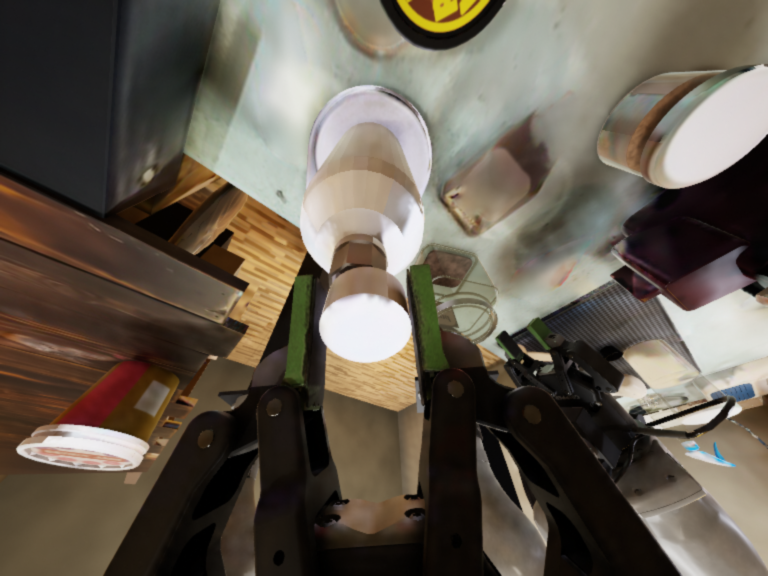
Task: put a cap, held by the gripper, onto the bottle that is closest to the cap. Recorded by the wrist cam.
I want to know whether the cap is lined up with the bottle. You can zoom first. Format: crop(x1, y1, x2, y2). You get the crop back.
crop(310, 250, 460, 400)
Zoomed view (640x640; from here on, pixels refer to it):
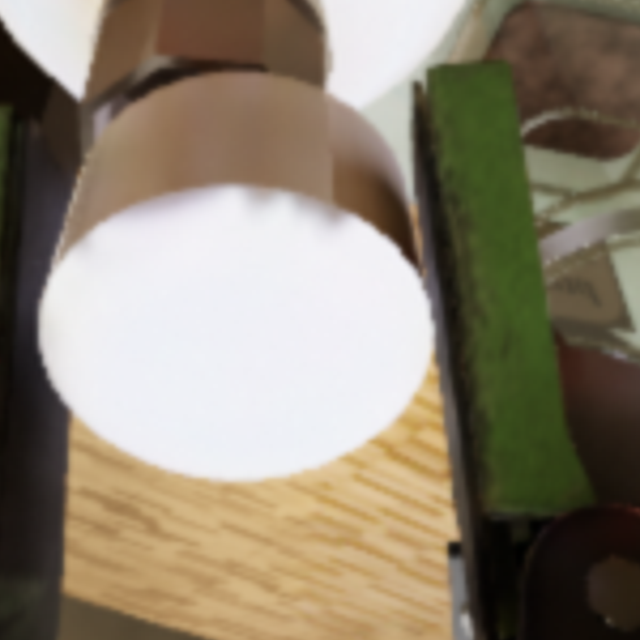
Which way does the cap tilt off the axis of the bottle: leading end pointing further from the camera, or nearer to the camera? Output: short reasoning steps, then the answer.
Leading end at (243, 217)
20 mm back along its center line: (237, 360)
If it were straight, that would be at (235, 382)
The difference has a component of 20.5 px nearer to the camera
At about 7.38 px/mm, that's 20.5 / 7.38 = 2.8 mm
Its rear end leans asin(2.8 / 20) = 8° that way, so its leading end points further from the camera
So: Further
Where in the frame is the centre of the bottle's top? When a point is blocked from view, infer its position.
(203, 157)
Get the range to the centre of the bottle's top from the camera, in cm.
10.7 cm
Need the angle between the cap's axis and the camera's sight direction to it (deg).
36
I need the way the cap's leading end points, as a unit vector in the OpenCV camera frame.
[-0.03, -0.54, 0.84]
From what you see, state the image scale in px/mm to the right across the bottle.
9.4
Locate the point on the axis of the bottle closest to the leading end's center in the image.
(196, 219)
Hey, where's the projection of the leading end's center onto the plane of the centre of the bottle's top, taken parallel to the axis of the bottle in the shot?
(246, 156)
